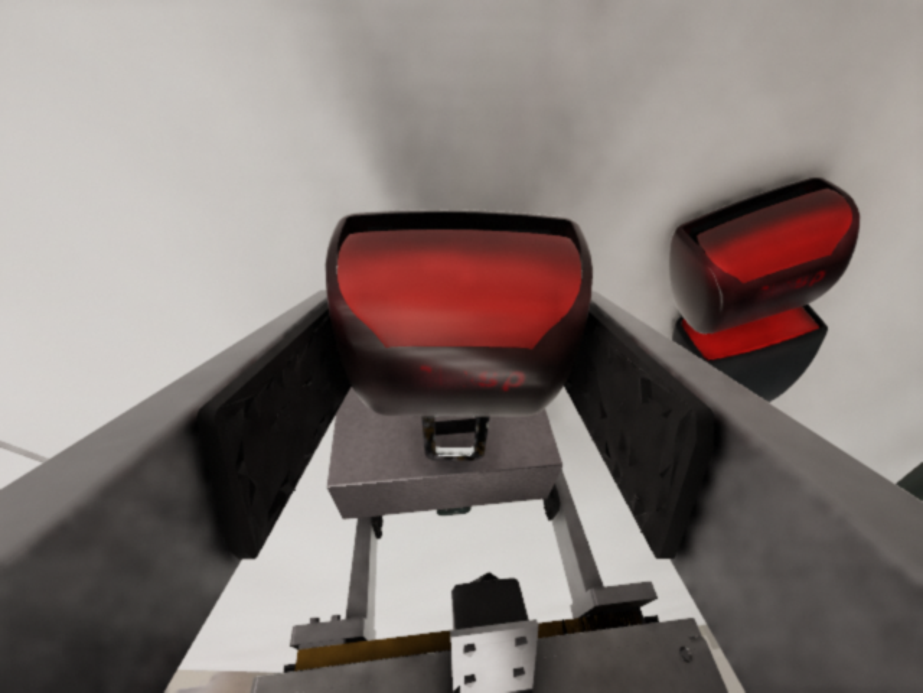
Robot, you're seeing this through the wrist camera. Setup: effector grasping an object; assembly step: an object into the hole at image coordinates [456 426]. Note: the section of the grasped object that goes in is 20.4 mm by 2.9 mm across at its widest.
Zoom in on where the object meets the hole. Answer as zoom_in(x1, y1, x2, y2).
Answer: zoom_in(370, 340, 620, 590)
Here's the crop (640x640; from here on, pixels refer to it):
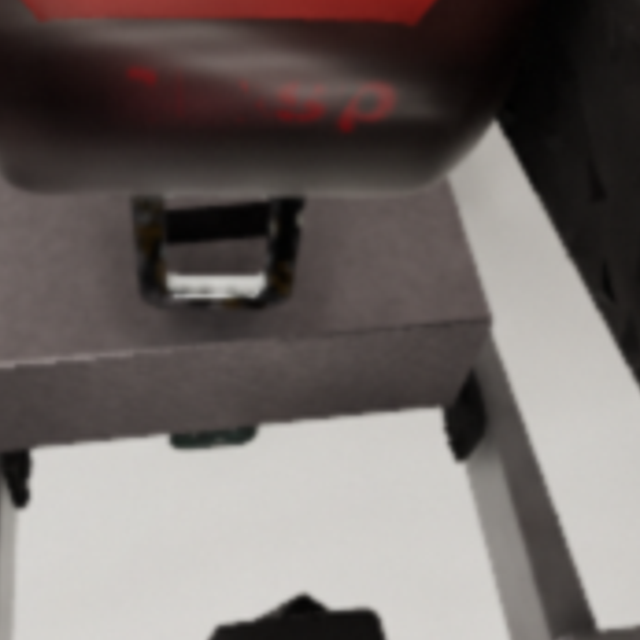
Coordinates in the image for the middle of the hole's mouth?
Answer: (219, 222)
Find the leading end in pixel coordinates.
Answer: (215, 301)
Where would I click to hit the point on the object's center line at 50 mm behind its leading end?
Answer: (221, 67)
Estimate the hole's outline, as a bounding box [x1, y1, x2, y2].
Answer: [139, 199, 300, 247]
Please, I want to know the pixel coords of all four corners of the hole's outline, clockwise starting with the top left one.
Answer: (139, 211), (294, 199), (300, 234), (141, 247)
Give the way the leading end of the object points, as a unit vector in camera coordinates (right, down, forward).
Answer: [-0.03, 0.68, 0.73]
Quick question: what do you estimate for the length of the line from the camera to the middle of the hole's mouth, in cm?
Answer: 15.2 cm
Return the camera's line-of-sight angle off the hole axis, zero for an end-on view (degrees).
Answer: 31.7 degrees
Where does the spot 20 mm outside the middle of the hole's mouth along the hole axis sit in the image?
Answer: (223, 143)
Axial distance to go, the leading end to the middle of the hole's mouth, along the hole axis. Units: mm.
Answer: 3 mm
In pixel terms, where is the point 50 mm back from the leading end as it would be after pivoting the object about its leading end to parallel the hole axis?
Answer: (226, 64)
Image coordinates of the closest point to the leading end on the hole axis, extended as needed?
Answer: (220, 211)
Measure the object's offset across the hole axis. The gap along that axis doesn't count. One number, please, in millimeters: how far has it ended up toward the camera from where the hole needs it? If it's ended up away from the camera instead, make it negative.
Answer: +15 mm
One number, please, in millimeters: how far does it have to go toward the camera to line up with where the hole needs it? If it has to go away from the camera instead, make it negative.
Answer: -15 mm
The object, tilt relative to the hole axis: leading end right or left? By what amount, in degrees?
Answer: right, 0.5 degrees
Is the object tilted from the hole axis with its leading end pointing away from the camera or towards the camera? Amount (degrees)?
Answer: away, 0.4 degrees
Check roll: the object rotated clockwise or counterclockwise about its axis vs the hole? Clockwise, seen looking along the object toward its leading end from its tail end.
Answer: clockwise
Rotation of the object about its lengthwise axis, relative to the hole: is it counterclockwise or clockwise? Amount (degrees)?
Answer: clockwise, 5.9 degrees
